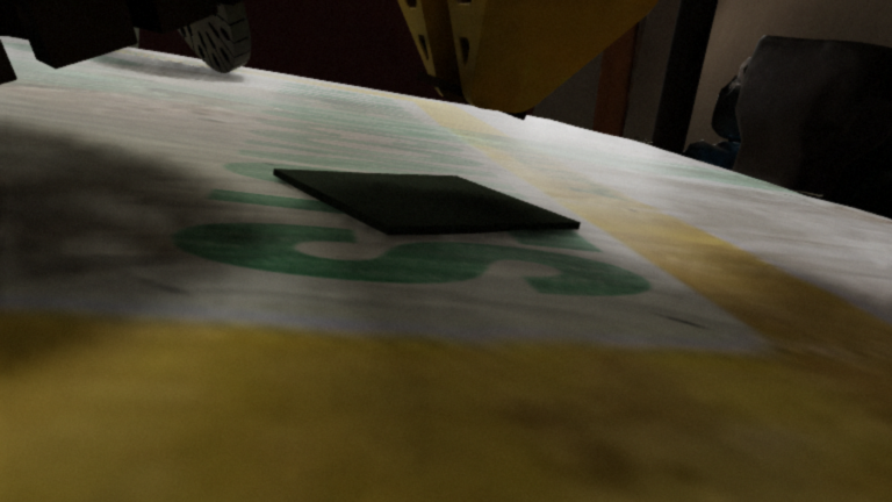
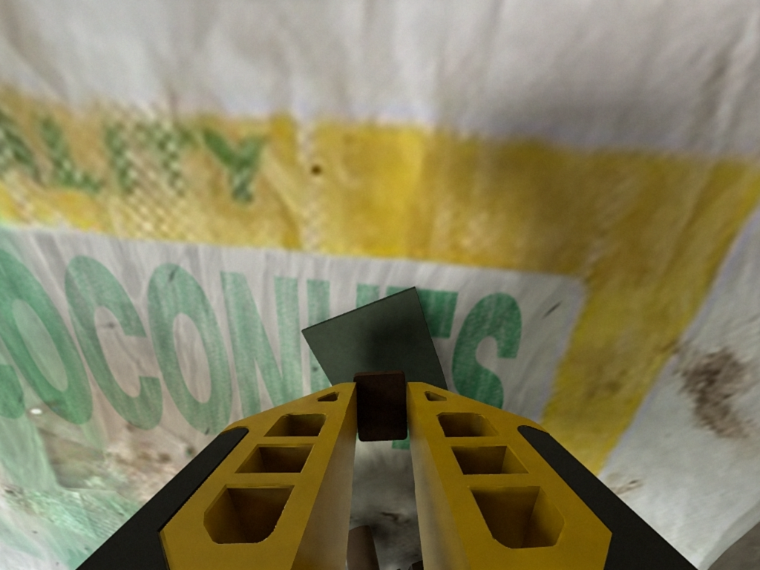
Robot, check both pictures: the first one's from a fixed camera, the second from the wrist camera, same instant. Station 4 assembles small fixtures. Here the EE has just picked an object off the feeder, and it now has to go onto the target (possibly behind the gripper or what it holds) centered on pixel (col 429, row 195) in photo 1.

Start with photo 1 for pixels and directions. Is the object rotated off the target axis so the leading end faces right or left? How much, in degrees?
10° left
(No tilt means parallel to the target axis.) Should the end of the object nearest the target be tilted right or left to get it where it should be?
right
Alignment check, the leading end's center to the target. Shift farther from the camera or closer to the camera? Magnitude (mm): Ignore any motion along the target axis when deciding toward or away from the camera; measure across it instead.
1.9 mm closer
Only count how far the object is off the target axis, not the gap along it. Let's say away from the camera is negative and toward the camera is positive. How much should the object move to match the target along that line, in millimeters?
+1.9 mm
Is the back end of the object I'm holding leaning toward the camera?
No.
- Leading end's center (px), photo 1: (469, 99)
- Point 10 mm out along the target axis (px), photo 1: (436, 155)
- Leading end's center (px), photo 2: (381, 404)
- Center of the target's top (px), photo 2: (382, 369)
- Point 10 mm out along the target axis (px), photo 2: (381, 387)
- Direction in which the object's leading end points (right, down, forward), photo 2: [0.00, -0.22, 0.97]
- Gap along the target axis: 24.1 mm
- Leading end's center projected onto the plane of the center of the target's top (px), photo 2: (382, 357)
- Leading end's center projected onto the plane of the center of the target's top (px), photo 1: (451, 198)
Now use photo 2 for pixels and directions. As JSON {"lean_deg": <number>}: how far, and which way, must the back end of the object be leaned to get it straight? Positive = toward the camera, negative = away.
{"lean_deg": -10}
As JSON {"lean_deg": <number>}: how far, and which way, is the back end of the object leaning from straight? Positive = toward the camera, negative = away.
{"lean_deg": 10}
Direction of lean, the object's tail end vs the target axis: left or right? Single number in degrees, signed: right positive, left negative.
+1
